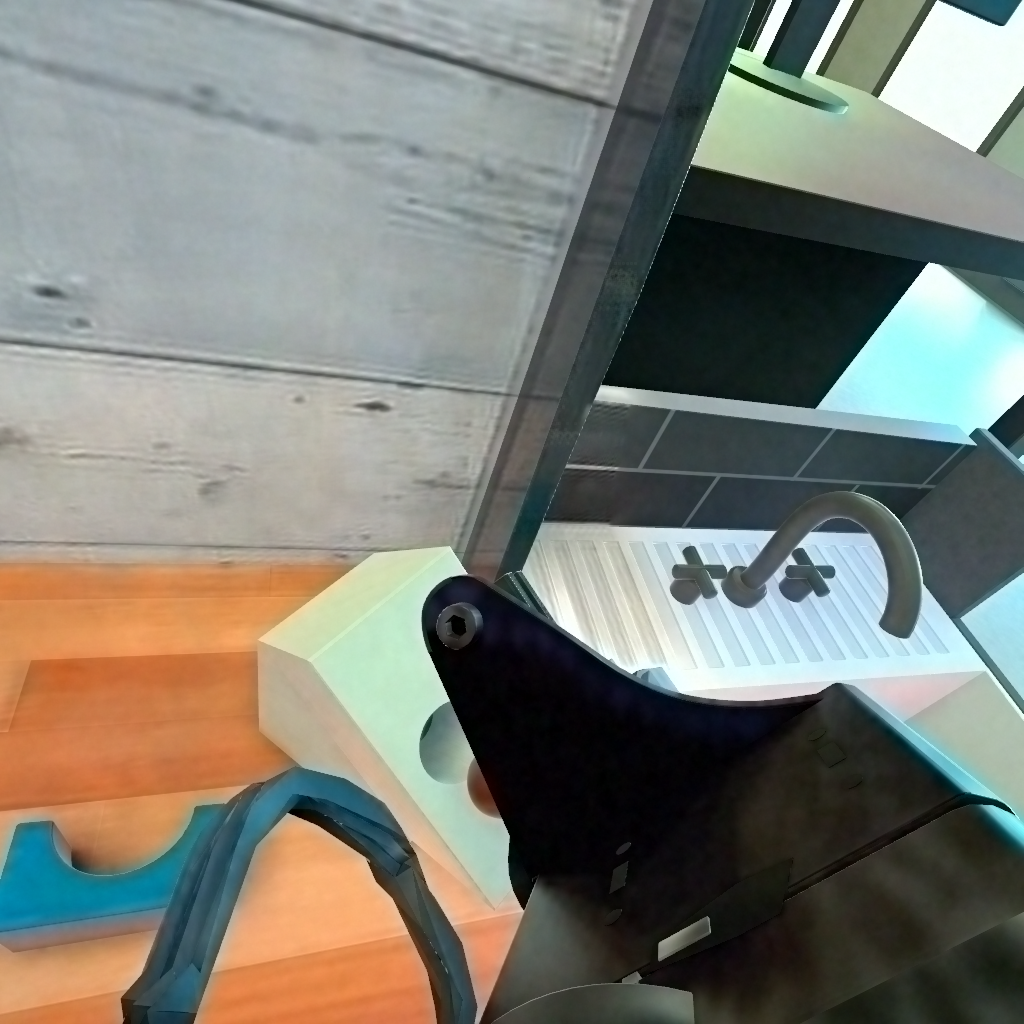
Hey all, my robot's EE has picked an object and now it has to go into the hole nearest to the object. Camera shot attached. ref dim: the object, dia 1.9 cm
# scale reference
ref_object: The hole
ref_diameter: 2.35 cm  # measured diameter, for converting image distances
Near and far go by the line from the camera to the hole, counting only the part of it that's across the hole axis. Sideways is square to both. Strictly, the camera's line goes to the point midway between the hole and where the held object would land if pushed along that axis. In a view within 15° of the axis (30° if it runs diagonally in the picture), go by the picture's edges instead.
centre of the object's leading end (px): (486, 782)
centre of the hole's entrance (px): (456, 741)
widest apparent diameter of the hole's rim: 87 px
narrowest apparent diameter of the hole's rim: 70 px
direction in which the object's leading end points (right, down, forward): [-0.73, 0.36, 0.59]

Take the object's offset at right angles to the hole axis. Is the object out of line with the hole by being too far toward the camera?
No

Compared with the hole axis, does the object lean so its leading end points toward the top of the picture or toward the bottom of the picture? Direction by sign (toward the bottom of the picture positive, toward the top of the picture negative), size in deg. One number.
23

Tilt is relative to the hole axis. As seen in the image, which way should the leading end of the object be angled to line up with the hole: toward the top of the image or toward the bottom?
top

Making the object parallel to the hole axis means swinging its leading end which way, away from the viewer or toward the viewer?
away
